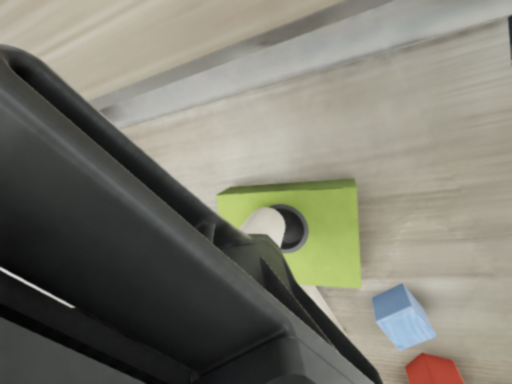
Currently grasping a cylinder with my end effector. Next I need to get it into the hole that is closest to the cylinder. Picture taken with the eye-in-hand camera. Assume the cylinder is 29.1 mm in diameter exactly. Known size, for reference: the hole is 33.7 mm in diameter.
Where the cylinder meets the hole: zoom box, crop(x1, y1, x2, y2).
crop(200, 130, 320, 250)
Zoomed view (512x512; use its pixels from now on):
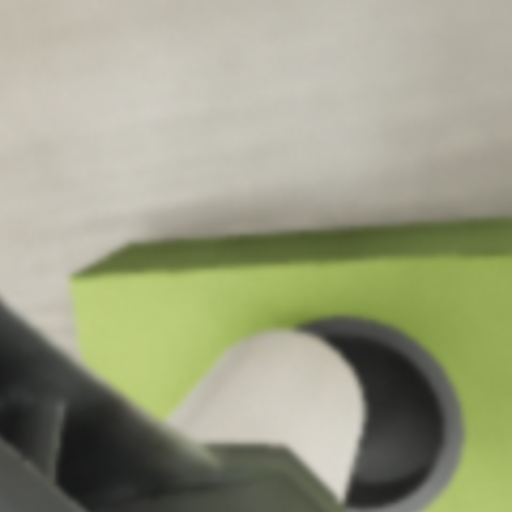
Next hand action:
Swing the cylinder's rear end 7 deg left and 5 deg down in the image, pivoting on its leading end. Move the cylinder 0.0116 m right and 0.0030 m down in the image. Then slide it straight in.
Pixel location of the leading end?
[282, 407]
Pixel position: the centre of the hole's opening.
[349, 423]
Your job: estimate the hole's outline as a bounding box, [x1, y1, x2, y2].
[260, 334, 443, 509]
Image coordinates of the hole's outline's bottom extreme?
[347, 509]
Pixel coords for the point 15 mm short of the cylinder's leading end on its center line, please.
[269, 433]
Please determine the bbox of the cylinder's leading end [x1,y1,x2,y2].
[204, 329, 363, 484]
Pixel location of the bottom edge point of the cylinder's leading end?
[281, 484]
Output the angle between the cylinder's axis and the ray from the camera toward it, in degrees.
19 deg
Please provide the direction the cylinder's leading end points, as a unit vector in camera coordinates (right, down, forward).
[0.19, -0.16, 0.97]
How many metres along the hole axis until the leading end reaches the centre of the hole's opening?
0.0035 m
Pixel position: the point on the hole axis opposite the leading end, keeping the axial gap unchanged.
[345, 431]
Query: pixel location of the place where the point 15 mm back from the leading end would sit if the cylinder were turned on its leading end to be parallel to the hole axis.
[259, 439]
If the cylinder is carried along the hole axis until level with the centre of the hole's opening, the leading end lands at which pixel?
[288, 401]
